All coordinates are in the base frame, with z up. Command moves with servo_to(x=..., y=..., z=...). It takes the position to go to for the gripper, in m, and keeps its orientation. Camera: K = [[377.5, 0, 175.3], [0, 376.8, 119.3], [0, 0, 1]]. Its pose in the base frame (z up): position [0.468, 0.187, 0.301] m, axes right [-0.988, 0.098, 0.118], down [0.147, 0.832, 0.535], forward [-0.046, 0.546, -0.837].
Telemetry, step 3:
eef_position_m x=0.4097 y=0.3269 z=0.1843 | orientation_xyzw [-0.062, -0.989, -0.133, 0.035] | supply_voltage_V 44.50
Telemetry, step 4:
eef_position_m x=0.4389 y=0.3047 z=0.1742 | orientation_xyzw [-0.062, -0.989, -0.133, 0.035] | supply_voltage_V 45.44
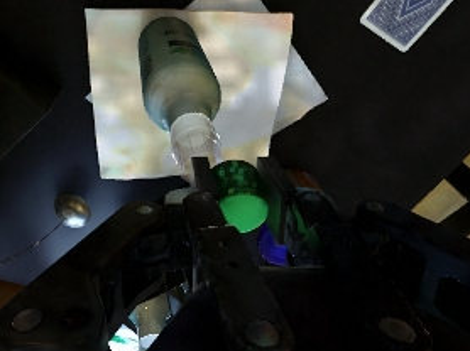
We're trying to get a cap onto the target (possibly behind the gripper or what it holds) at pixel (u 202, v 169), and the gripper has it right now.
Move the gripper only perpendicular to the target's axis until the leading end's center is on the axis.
servo_to(x=0.4501, y=0.3026, z=0.1742)
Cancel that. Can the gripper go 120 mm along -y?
servo_to(x=0.4389, y=0.1847, z=0.1742)
